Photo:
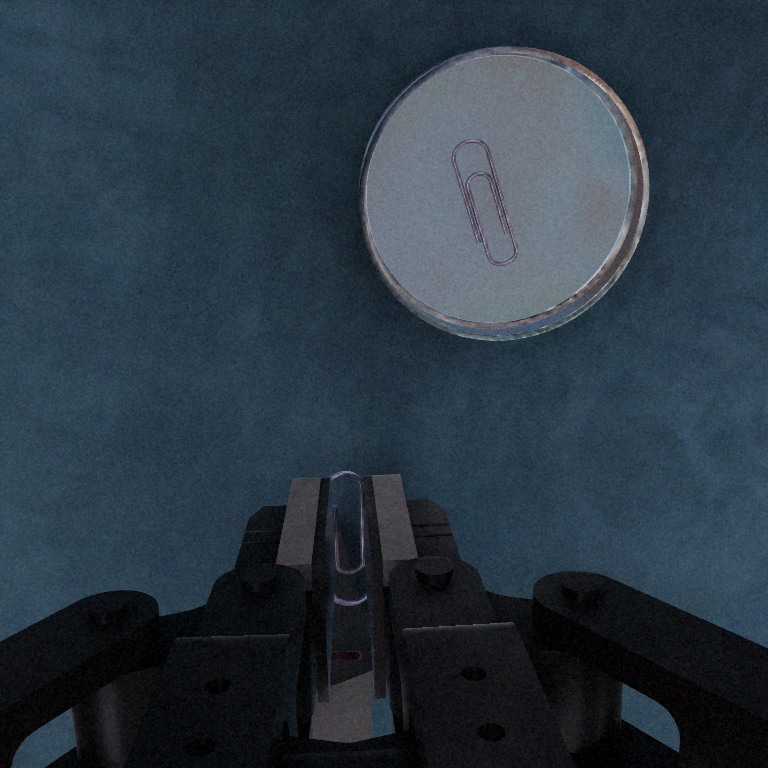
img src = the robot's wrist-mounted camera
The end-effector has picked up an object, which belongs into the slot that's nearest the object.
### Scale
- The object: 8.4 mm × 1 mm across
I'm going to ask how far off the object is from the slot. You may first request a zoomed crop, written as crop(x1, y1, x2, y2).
crop(260, 480, 490, 710)
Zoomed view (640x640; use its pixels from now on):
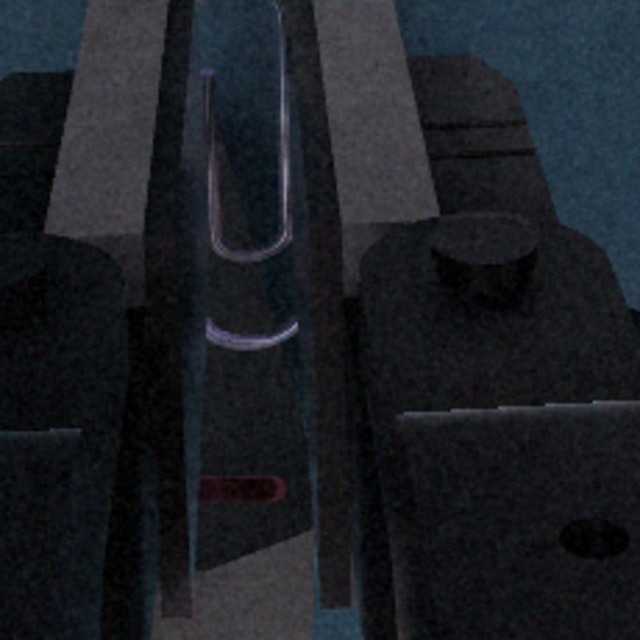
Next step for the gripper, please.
Swing the object's back end 3° right, pivoting on its leading end. Twist it 9° clockwise, as seen from its back end. Shift the object 3.3 mm left and 0.7 mm closer to the camera. Then push it straight in.
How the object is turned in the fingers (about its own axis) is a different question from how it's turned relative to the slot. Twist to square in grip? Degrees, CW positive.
+8°
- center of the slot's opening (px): (206, 488)
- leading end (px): (255, 348)
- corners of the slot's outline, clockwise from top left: (135, 477), (276, 477), (276, 500), (134, 500)
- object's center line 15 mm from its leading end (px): (247, 158)
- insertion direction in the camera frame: [-0.03, 0.93, 0.36]
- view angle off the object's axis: 54°
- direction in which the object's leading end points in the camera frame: [0.02, 0.93, 0.37]
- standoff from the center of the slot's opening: 11.1 mm
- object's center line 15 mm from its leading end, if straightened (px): (259, 157)
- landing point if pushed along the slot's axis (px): (253, 482)
